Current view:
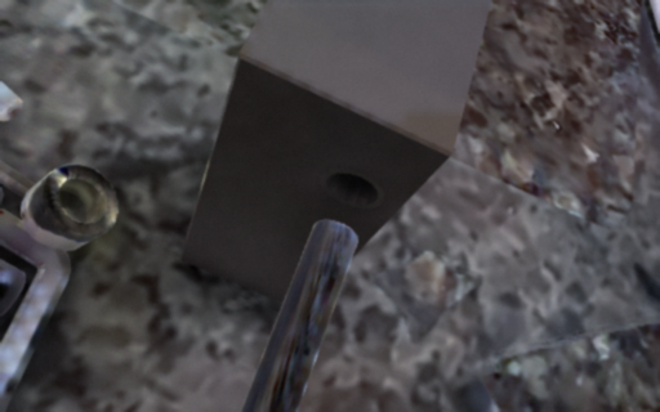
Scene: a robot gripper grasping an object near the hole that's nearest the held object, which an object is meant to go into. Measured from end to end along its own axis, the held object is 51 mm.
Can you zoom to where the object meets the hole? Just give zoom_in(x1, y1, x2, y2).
zoom_in(170, 132, 450, 412)
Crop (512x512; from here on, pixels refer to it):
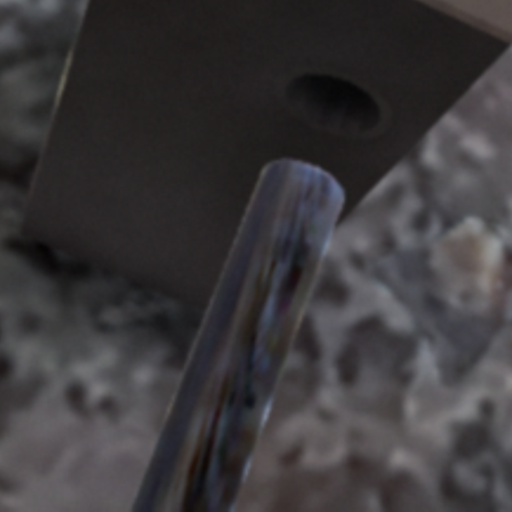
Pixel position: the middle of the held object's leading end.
x=306, y=177
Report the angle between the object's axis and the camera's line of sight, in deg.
68°
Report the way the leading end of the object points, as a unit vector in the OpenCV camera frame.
[0.33, -0.85, 0.41]
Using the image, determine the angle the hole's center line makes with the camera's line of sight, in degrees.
58°
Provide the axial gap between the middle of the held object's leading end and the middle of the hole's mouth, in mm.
6.1 mm
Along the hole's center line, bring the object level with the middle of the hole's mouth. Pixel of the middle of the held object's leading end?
x=326, y=118
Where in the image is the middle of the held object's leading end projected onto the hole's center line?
x=311, y=165
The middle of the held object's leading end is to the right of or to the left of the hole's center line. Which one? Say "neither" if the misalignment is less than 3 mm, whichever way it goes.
neither
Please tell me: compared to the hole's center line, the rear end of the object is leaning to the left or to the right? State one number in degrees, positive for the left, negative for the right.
1
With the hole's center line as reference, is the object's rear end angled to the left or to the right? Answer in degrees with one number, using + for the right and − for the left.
-1
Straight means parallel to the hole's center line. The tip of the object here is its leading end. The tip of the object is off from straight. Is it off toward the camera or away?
toward
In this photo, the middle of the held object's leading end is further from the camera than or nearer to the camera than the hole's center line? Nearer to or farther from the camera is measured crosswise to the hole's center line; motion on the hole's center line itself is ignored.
further
